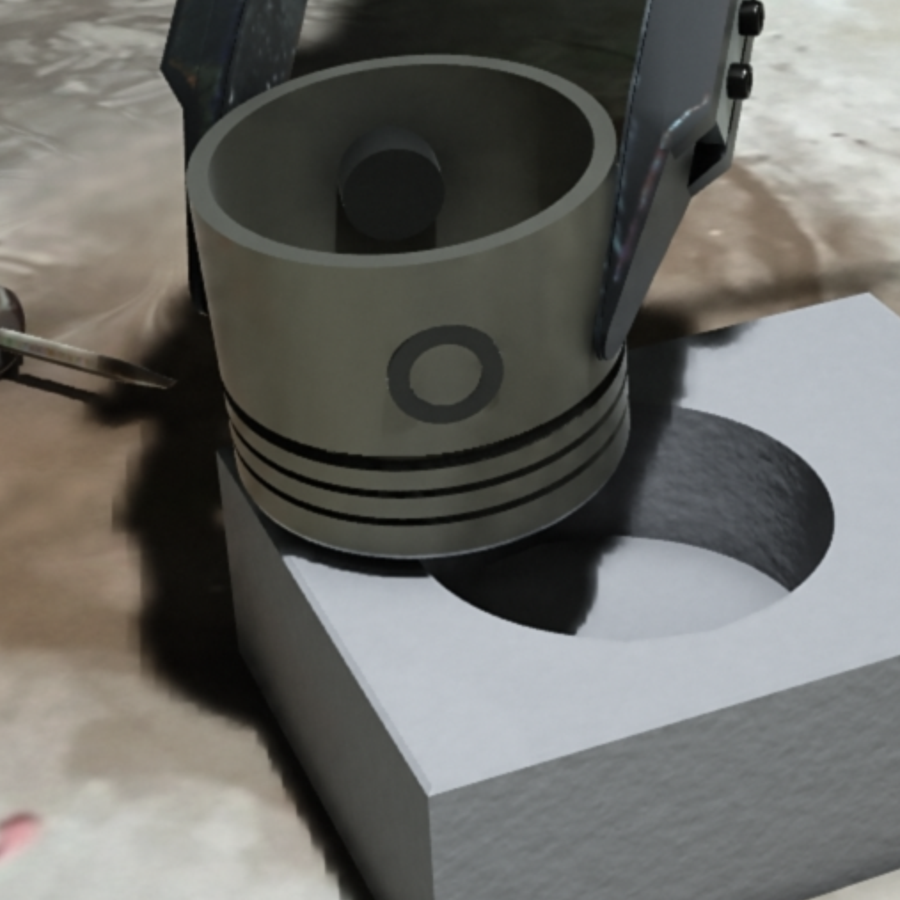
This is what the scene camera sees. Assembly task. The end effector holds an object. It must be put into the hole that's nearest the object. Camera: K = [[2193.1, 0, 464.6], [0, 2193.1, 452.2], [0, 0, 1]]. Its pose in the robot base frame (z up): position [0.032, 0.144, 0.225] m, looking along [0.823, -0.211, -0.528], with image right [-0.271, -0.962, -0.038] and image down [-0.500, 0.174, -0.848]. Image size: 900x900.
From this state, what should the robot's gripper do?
Swing the object's back end 2.5° right and 4.6° away from the camera, pivoting on its lower end. Shift the object 28.2 mm right and 13.5 mm towards the camera. Then guide it straight in.
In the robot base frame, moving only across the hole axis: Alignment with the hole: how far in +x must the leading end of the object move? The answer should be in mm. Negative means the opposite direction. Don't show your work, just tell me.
-20.9
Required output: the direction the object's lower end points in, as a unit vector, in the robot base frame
[0.07, -0.07, -1.00]
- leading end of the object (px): [432, 436]
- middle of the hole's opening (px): [619, 510]
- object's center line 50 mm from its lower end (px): [400, 152]
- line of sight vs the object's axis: 54.1°
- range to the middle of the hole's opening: 33.3 cm
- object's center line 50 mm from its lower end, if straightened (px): [416, 139]
